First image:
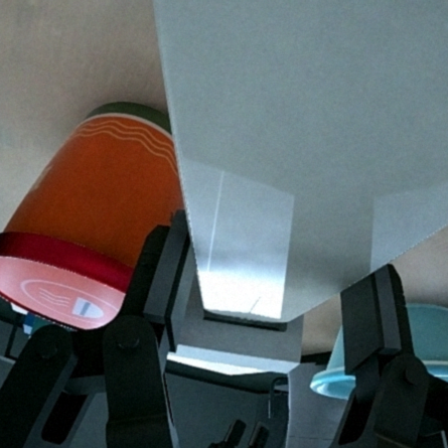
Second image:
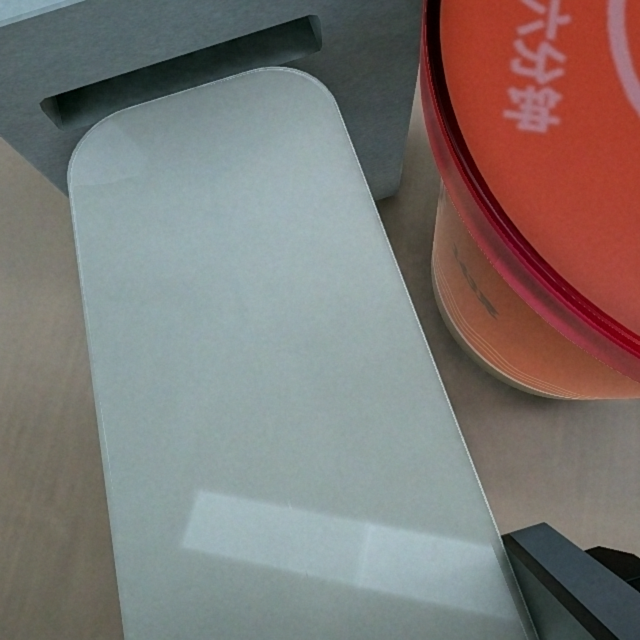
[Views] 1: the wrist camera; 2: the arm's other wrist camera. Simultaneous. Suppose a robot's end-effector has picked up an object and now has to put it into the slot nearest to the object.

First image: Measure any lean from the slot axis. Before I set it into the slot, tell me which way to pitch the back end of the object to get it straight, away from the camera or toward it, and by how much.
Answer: Away from the camera by 10°

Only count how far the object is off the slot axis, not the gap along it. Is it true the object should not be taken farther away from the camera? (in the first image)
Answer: Yes

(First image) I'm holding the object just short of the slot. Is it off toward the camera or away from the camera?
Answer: It's off away from the camera.

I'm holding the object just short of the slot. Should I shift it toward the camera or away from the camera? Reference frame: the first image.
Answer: I should shift it toward the camera.
